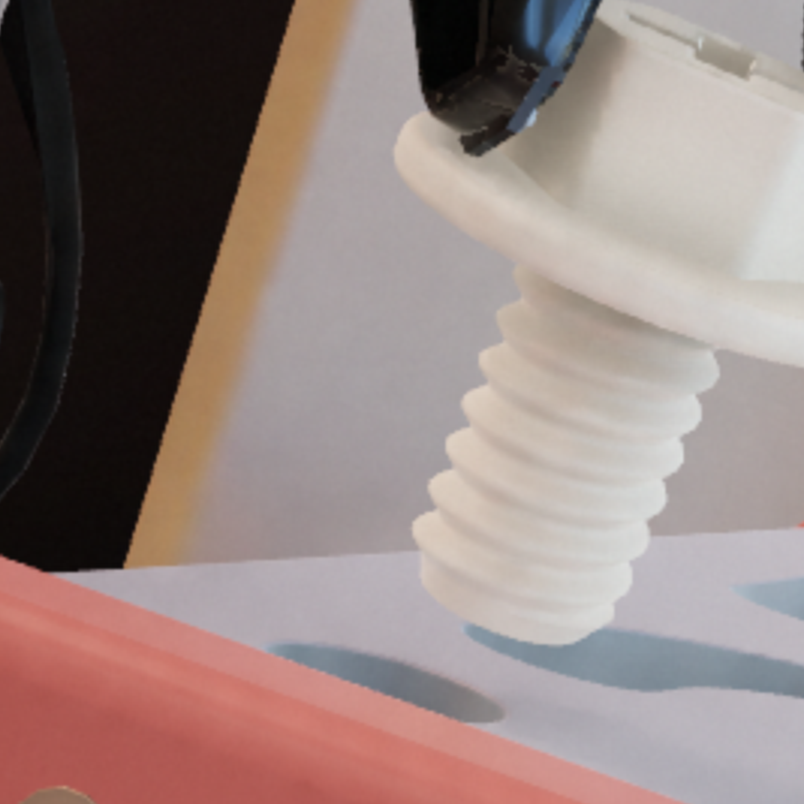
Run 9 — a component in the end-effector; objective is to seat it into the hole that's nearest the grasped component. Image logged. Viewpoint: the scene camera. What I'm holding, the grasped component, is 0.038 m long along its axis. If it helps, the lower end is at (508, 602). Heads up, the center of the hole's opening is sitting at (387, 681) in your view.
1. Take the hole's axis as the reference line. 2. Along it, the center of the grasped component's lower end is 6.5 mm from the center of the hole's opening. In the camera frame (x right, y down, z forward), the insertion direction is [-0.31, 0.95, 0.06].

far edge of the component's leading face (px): (517, 570)
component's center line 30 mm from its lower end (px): (679, 181)
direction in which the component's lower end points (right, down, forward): [-0.40, 0.89, 0.24]
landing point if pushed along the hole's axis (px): (478, 695)
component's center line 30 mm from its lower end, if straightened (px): (645, 161)

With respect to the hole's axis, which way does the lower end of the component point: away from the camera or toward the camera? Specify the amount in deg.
away, 11°

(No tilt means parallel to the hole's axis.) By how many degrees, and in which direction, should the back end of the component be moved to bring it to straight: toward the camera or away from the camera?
11°, away from the camera

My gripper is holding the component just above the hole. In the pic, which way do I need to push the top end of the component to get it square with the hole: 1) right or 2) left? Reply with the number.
2

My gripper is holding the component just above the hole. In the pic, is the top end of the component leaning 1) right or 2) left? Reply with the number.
1

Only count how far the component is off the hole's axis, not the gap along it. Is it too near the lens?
No

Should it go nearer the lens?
Yes
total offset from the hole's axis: 7.0 mm
